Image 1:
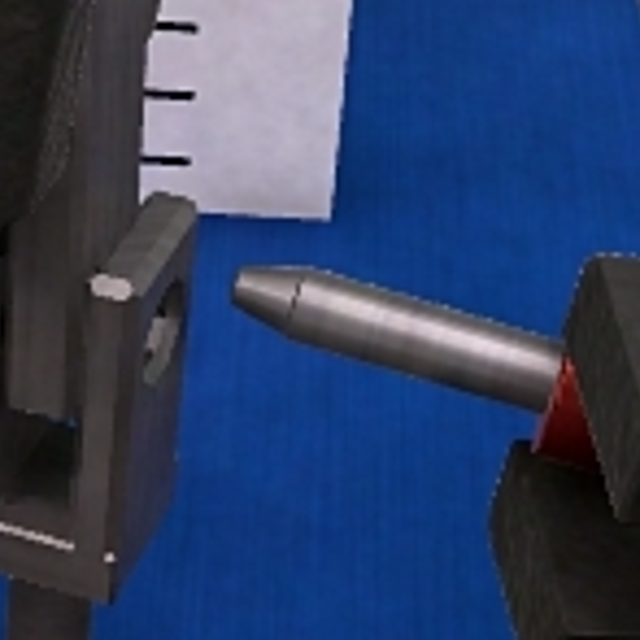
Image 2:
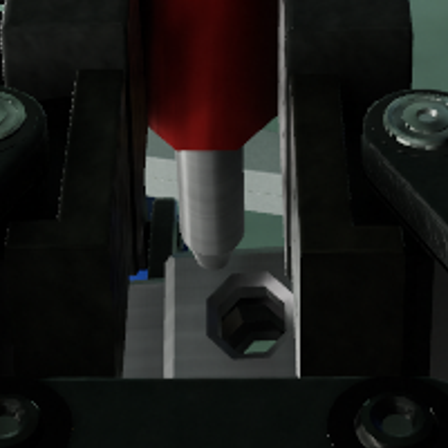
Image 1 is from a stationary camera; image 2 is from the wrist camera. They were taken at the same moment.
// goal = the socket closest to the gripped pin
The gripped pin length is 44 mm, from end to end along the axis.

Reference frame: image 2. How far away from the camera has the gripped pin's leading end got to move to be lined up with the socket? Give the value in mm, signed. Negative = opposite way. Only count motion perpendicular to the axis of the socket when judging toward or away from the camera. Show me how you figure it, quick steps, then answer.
Image 2: leading end at (213, 256), socket at (250, 315)
Image 1: leading end at (233, 284), socket at (162, 330)
Let g be the gap along the axis, d the offset away from image 2's camera, and s the offset to the right in image 2
s ≈ -1.3 mm
In image 2 it looks 5.1 mm out along the axis: 0.39 g + 0.92 d + 0.01 s = 5.1
In image 1 it looks 3.6 mm out along the axis: 0.97 g + 0.14 d + 0.2 s = 3.6
Solving: g = 3.4 mm, d = 4.1 mm
So: -4.1
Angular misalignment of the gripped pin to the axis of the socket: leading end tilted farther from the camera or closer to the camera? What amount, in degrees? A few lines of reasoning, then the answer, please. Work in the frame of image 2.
If it were straight, the gripped pin would be seen about 25° from end-on
It's seen about 31° from end-on
Its rear end leans 31 - 25 = 6° farther from the camera, so its leading end points closer to the camera
So: 6° closer
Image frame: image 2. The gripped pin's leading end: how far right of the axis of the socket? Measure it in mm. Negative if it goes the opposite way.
-1.3
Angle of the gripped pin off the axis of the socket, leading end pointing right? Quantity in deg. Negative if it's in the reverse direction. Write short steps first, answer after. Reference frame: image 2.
Leading end at (213, 256)
30 mm back along its center line: (204, 20)
If it were straight, that would be at (150, 71)
The difference has a component of 67.1 px right
At about 14.97 px/mm, that's 67.1 / 14.97 = 4.5 mm
Its rear end leans asin(4.5 / 30) = 9° that way, so its leading end points left
So: -9
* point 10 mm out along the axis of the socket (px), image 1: (309, 371)
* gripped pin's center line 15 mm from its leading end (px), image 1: (455, 349)
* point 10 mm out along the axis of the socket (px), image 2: (233, 263)
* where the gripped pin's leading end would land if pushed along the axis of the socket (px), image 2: (219, 273)
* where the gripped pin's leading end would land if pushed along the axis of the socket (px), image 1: (185, 270)
